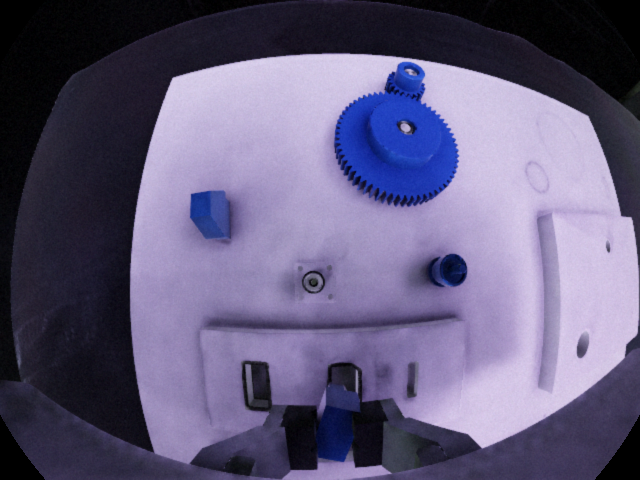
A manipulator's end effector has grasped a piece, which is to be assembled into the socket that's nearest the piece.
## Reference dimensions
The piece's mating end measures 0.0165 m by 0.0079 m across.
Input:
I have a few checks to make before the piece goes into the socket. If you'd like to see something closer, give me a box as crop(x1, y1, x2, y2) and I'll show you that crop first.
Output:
crop(270, 340, 380, 450)
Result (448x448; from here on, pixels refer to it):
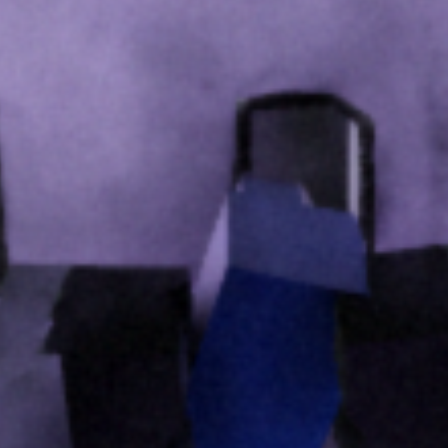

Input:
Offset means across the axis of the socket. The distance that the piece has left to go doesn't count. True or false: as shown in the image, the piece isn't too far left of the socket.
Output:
False

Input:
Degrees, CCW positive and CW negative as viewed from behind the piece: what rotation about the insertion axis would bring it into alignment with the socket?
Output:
16°

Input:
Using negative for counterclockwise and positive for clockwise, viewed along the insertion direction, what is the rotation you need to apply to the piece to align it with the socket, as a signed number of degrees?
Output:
-16°

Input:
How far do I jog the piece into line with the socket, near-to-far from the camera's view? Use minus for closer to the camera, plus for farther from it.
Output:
-3.8 mm

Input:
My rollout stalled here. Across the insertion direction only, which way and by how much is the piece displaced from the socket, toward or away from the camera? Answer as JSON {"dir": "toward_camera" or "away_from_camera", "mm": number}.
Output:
{"dir": "away_from_camera", "mm": 3.8}

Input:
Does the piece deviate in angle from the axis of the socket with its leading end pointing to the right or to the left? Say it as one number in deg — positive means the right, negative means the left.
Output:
0

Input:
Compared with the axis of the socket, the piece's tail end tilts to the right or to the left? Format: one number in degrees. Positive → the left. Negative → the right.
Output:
0

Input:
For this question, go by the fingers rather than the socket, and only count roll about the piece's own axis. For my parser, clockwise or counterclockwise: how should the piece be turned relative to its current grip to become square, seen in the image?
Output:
counterclockwise

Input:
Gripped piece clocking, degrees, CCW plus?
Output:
-18°
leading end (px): (257, 247)
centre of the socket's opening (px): (305, 197)
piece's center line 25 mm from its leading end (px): (264, 381)
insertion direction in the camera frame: [0.02, 0.18, 0.98]
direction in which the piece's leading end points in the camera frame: [0.03, 0.17, 0.98]
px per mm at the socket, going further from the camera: 8.6
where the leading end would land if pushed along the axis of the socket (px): (256, 236)
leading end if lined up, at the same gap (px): (307, 207)
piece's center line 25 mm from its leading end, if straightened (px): (267, 380)
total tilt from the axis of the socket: 0 degrees
